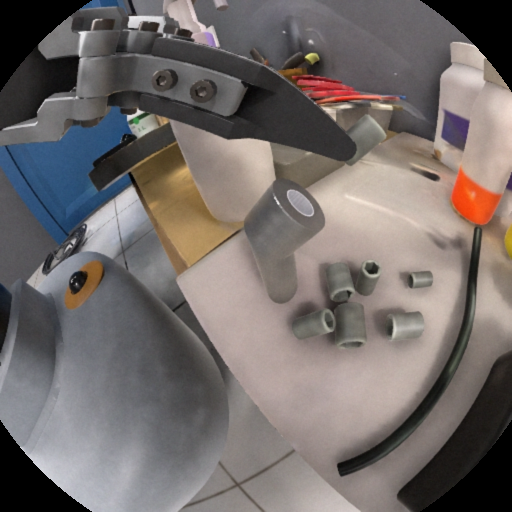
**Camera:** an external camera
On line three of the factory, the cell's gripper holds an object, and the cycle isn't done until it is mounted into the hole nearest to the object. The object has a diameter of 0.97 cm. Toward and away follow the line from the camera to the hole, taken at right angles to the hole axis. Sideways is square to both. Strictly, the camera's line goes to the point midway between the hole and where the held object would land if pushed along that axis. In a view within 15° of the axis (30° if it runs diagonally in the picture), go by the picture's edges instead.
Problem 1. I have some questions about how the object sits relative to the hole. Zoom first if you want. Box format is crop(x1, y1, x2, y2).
crop(220, 100, 380, 260)
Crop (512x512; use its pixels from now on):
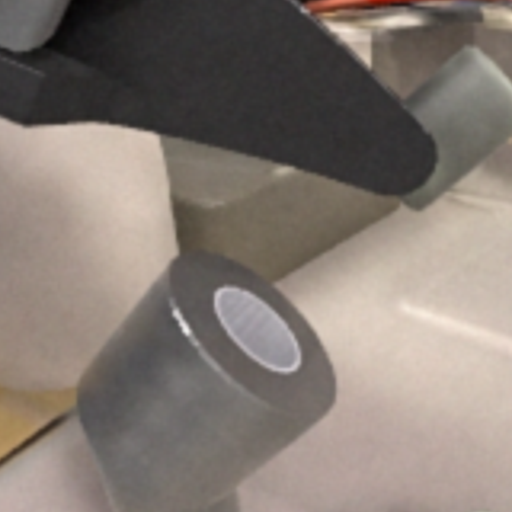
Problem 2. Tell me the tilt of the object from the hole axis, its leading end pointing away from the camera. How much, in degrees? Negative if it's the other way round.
-3
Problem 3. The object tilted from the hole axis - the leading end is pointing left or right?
Left
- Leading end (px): (386, 179)
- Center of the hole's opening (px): (258, 328)
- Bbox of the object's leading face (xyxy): [353, 143, 417, 215]
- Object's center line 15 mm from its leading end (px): (491, 89)
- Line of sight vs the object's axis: 84°
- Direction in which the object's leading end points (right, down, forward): [-0.59, 0.46, 0.67]
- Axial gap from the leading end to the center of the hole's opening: 24.2 mm
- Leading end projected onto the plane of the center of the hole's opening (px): (244, 323)
